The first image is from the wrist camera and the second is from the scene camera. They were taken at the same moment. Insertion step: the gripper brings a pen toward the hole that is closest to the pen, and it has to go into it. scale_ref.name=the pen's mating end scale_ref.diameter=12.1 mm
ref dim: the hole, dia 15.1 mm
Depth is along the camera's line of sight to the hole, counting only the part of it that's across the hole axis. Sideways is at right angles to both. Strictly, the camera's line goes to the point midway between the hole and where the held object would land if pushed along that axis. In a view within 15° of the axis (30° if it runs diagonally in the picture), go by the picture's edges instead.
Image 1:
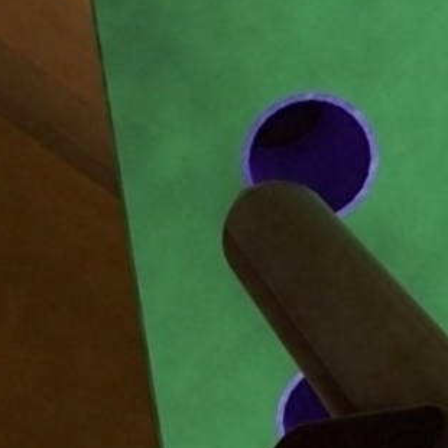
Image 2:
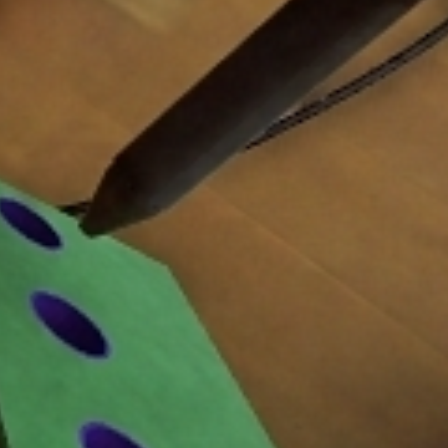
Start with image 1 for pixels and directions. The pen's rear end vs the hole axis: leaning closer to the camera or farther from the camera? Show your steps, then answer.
If it were straight, the pen would be seen about 17° from end-on
It's seen about 24° from end-on
Its rear end leans 24 - 17 = 7° farther from the camera, so its leading end points closer to the camera
Final answer: farther

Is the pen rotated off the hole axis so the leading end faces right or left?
left

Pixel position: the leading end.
(248, 199)

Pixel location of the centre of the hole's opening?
(310, 160)

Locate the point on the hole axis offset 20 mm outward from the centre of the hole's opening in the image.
(336, 205)

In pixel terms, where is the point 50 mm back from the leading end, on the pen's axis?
(394, 381)

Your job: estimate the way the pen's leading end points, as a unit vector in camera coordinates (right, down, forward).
[-0.26, -0.31, 0.92]

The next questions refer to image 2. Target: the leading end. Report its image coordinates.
(83, 233)

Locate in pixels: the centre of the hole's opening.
(70, 324)

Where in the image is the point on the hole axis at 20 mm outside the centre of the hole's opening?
(145, 241)

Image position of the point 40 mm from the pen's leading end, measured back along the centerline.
(288, 55)

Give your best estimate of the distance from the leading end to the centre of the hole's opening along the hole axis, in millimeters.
15.9 mm

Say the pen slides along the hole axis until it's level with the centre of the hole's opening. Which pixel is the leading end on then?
(26, 300)

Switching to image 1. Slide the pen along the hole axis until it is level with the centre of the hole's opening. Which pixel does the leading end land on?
(233, 163)
